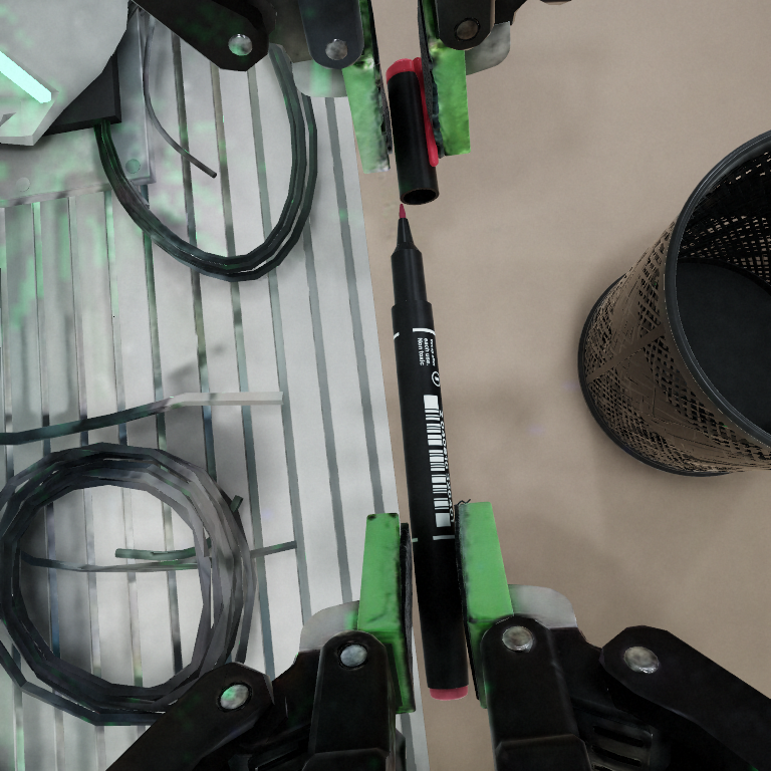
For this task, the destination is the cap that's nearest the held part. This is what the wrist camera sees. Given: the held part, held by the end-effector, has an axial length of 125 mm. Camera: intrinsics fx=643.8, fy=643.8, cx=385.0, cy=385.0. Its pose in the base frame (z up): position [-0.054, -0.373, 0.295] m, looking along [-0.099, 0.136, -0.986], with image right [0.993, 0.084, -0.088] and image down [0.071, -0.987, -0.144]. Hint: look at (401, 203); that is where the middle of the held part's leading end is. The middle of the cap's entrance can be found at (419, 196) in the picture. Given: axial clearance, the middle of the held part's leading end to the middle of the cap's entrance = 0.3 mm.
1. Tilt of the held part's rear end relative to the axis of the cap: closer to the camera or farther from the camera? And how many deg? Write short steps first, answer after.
Leading end at (401, 203)
50 mm back along its center line: (418, 377)
If it were straight, that would be at (422, 382)
The difference has a component of 3.8 px closer to the camera
At about 0.57 px/mm, that's 3.8 / 0.57 = 6.7 mm
Its rear end leans asin(6.7 / 50) = 8° that way, so its leading end points farther from the camera
Answer: Closer, 8°
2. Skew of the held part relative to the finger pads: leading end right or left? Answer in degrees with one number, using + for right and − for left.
0
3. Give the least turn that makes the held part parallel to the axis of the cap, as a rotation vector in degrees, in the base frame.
[8, 1, 1]
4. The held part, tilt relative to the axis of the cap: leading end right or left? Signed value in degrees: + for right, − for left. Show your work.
Leading end at (401, 203)
50 mm back along its center line: (418, 377)
If it were straight, that would be at (422, 382)
The difference has a component of 3.5 px left
At about 3.86 px/mm, that's 3.5 / 3.86 = 0.9 mm
Its rear end leans asin(0.9 / 50) = 1° that way, so its leading end points right
Answer: 1
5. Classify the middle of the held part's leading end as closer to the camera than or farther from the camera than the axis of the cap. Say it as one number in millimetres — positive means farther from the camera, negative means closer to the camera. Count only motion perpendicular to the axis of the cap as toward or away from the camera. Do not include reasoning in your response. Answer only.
2.2
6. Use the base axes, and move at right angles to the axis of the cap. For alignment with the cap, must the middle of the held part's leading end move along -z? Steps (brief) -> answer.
Move right ≈ 5.2 mm, along [0.98, 0.19, 0.00]
Move farther from the camera ≈ -2.2 mm, along [0.00, 0.01, -1.00]
z: 5.2 × 0.0 + -2.2 × -1.0 = 2.2 mm
Answer: No
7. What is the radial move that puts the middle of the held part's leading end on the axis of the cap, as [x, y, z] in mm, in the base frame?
[5.1, 1.0, 2.2]
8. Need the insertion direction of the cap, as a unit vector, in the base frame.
[-0.19, 0.98, 0.01]
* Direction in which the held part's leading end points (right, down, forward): [-0.08, -0.96, 0.27]
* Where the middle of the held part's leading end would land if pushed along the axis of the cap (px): (401, 202)
